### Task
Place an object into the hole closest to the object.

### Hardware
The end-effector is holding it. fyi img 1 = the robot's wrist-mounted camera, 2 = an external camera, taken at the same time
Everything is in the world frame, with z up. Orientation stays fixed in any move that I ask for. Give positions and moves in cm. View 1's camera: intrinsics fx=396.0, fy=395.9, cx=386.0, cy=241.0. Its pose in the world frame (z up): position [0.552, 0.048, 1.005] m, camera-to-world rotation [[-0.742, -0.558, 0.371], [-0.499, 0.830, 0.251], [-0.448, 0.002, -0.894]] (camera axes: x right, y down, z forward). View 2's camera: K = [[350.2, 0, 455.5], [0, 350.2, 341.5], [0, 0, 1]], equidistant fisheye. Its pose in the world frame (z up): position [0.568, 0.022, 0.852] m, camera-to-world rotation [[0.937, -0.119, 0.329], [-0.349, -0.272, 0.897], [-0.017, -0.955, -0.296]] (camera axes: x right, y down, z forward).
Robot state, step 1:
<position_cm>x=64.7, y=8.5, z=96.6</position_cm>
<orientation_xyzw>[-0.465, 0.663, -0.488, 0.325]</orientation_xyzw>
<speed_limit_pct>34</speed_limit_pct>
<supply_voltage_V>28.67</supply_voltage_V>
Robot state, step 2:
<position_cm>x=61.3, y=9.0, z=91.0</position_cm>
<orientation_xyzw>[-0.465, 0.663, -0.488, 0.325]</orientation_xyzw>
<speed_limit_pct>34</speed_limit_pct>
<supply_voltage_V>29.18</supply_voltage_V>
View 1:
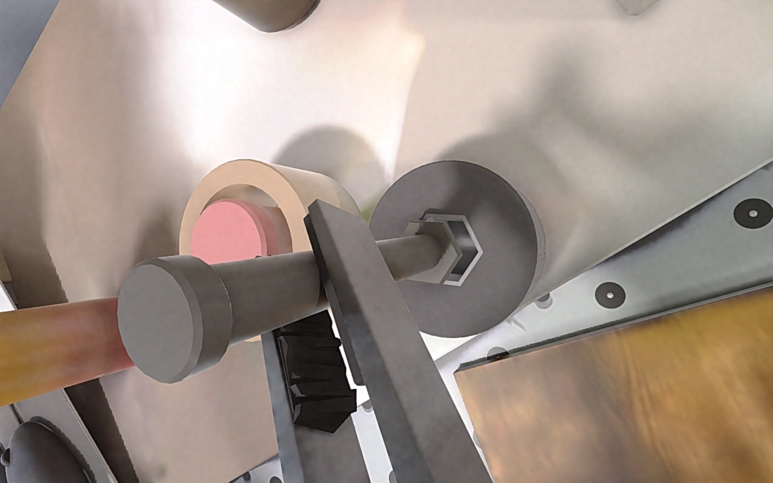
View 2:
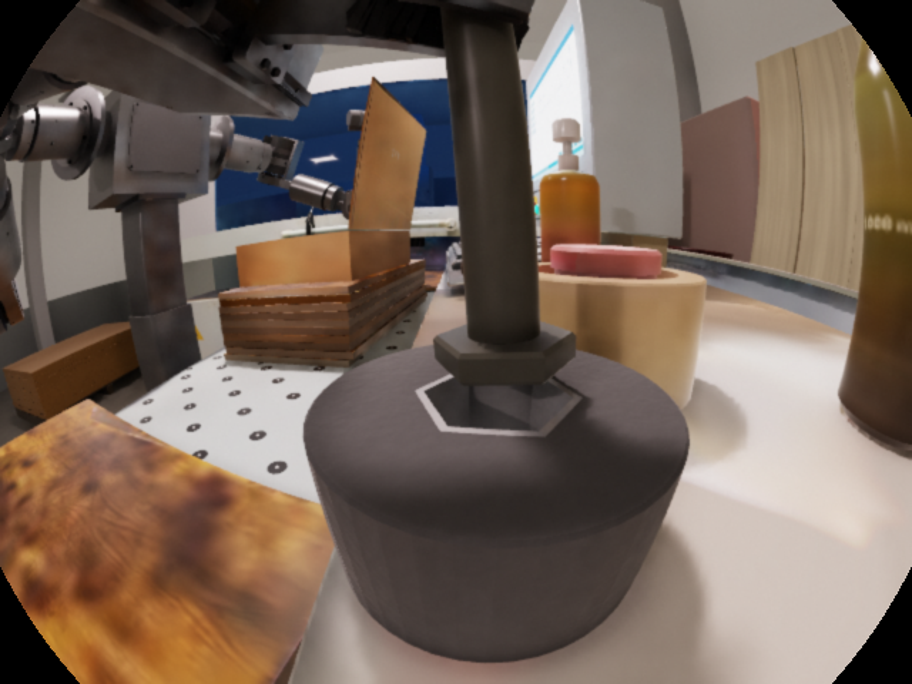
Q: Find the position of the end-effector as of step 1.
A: x=64.7, y=8.5, z=96.6
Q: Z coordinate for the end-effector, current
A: 91.0 cm
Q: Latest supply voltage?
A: 29.18 V
